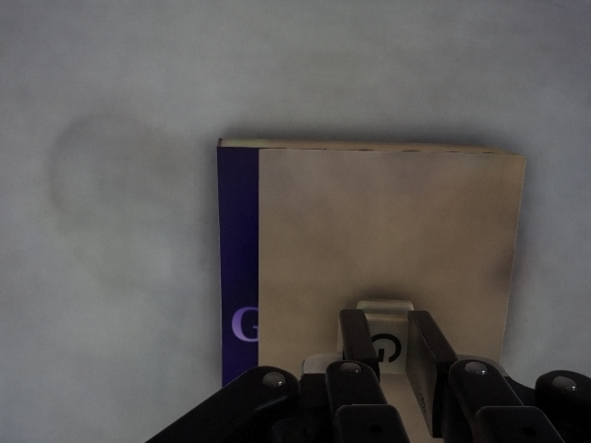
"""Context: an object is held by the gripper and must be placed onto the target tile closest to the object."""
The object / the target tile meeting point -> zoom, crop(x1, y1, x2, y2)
crop(300, 260, 450, 410)
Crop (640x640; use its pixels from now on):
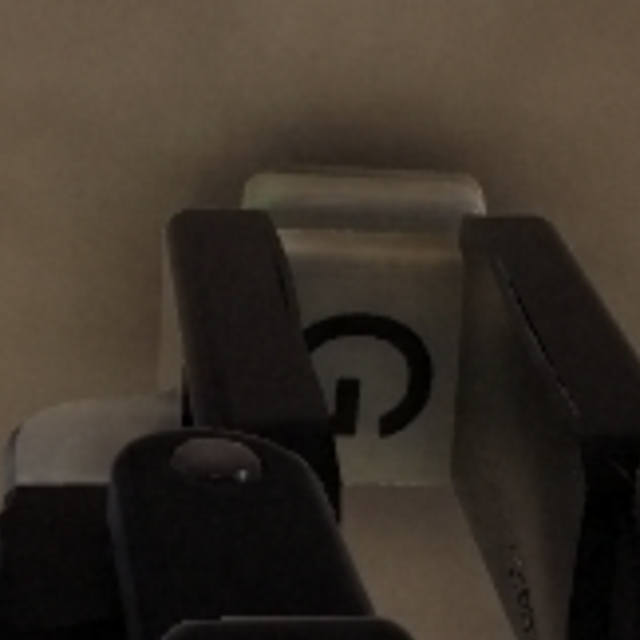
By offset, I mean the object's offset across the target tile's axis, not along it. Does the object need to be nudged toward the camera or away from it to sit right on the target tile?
Away from it
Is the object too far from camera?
No
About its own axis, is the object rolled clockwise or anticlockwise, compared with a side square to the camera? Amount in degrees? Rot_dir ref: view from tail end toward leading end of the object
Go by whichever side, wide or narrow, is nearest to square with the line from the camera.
clockwise, 20°
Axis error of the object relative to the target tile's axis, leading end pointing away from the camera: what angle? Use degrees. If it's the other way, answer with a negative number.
-2
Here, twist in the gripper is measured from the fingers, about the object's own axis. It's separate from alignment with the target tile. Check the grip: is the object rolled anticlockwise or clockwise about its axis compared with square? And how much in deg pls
clockwise, 1°
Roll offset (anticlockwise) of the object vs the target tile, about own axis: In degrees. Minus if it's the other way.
0
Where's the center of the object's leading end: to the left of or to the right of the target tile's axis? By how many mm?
left, 2.1 mm
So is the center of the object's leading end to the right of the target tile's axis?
no
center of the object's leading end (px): (339, 342)
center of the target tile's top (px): (360, 310)
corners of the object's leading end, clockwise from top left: (222, 225), (473, 232), (452, 456), (208, 449)
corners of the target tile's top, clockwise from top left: (247, 193), (490, 206), (470, 425), (233, 411)
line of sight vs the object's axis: 29°
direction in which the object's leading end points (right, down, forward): [0.00, -0.26, 0.97]
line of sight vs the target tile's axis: 27°
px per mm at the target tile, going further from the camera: 11.3
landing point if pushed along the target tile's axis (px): (330, 297)
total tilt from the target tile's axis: 3°
